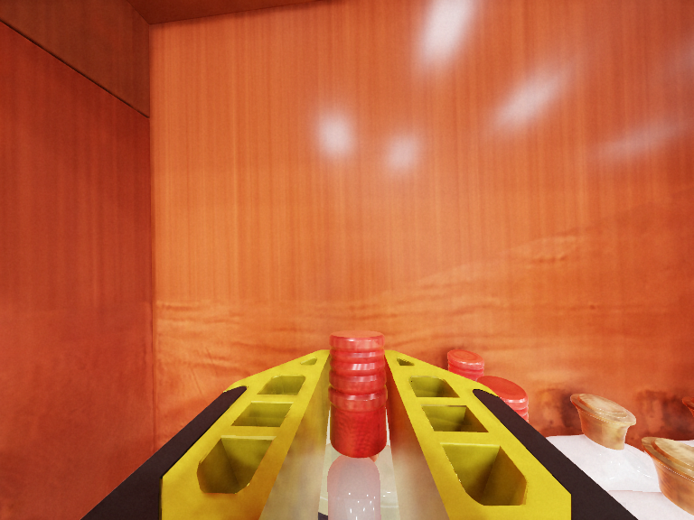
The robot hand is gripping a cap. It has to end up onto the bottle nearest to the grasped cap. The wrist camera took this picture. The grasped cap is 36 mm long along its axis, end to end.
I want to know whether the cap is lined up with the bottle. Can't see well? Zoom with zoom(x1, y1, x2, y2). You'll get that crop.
zoom(200, 220, 500, 520)
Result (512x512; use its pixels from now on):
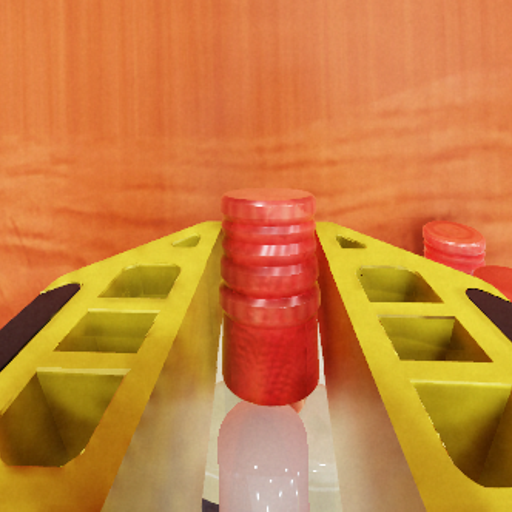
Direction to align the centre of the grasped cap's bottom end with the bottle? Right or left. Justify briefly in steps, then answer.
Lower end at (270, 373), bottle at (262, 437)
Gap along the axis ≈ 10.9 mm
Pushed straight on, it lands at (271, 424)
Its miss has a component of 9.7 px right
Scale that way ≈ 4.76 px/mm
Offset = 9.7 / 4.76 = 2.0 mm
=> left
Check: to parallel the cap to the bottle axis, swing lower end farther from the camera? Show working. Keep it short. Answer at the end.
If it were straight, the cap would be seen about 49° from end-on
It's seen about 61° from end-on
Its tail end leans 61 - 49 = 12° farther from the camera, so its lower end points closer to the camera
=> yes
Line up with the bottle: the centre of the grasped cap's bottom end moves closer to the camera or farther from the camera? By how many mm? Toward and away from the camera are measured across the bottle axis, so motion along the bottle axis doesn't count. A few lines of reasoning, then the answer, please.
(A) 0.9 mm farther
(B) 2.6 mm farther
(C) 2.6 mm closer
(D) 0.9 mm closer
Lower end at (270, 373), bottle at (262, 437)
Gap along the axis ≈ 10.9 mm
Pushed straight on, it lands at (271, 424)
Its miss has a component of 12.9 px farther from the camera
Scale that way ≈ 4.96 px/mm
Offset = 12.9 / 4.96 = 2.6 mm
=> C
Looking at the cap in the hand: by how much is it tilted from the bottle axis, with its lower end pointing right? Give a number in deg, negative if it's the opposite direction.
-1
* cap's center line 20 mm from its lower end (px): (269, 270)
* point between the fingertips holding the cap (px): (268, 239)
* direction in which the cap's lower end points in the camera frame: [0.01, 0.98, -0.21]
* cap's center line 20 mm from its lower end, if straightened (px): (268, 279)
